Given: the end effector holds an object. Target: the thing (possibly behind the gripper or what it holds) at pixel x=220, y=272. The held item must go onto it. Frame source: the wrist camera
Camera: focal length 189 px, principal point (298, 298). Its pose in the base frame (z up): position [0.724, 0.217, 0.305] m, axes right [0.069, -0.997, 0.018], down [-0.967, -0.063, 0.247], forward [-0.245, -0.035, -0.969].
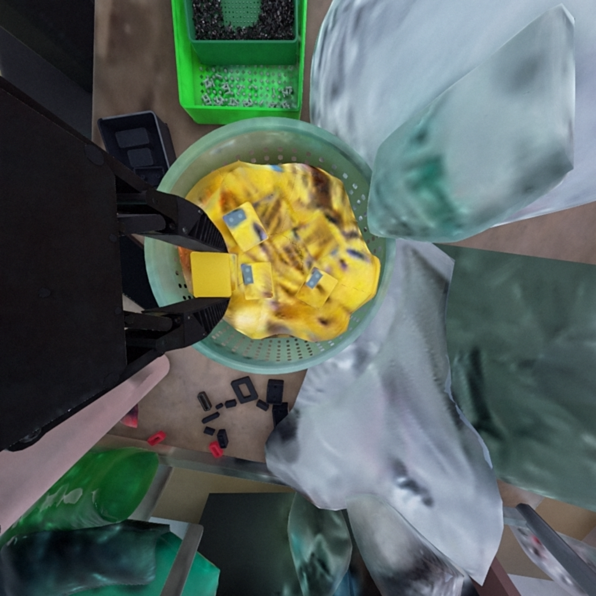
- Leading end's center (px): (212, 274)
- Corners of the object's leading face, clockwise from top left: (192, 252), (229, 252), (232, 295), (196, 296)
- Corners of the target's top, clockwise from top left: (204, 252), (235, 254), (235, 291), (206, 289)
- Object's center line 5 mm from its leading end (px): (211, 275)
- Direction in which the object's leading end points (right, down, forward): [-0.14, -0.14, 0.98]
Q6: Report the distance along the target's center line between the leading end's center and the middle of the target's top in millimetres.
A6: Can't tell exactly from this far: probably 12 to 35 mm. A closer look would settle it.
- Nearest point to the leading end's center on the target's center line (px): (209, 276)
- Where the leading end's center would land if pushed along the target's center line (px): (223, 271)
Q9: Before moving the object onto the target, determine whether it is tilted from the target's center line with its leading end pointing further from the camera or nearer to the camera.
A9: Further
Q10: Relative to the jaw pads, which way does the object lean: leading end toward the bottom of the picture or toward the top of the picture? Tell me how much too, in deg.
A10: Unclear from this view: somewhere between 10.0° up and 21.0° down. A closer look or another angle would help.
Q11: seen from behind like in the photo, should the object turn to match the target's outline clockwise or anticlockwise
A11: clockwise
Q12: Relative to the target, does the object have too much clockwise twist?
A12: No.
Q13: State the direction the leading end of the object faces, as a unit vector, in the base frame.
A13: [-0.12, 0.12, -0.99]
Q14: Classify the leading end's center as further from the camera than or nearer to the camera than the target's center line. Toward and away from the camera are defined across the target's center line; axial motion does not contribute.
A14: Nearer
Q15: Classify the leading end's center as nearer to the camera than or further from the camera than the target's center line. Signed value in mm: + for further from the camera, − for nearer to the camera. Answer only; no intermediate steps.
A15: -3.7
